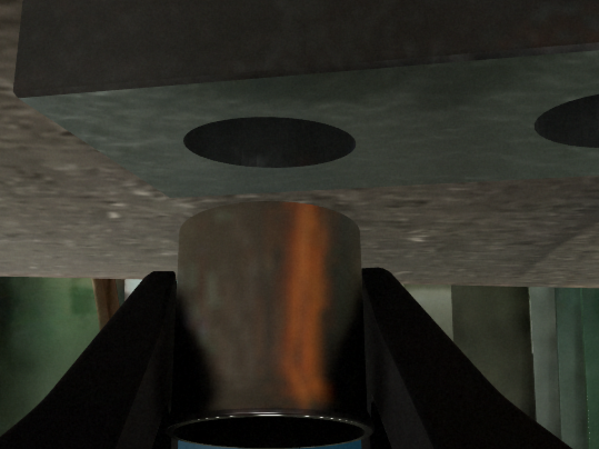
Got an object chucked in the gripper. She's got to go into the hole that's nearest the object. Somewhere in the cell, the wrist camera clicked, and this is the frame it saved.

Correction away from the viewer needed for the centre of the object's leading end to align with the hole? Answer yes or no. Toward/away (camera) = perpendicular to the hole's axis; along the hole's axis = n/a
yes
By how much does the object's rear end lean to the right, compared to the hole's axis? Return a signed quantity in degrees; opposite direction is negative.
+1
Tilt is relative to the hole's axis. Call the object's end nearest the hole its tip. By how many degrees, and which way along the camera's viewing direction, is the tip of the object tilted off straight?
8° away from the camera
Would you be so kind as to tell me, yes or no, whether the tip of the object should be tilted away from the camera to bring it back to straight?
No
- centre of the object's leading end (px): [269, 233]
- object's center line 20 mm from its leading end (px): [269, 429]
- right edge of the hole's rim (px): [355, 146]
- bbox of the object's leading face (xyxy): [179, 200, 360, 261]
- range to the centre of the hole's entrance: 12.4 cm
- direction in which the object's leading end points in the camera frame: [0.00, -0.89, 0.45]
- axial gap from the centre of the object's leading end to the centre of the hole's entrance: 14 mm
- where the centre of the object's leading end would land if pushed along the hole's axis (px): [272, 110]
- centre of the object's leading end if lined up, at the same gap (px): [267, 256]
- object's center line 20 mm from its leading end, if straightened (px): [265, 431]
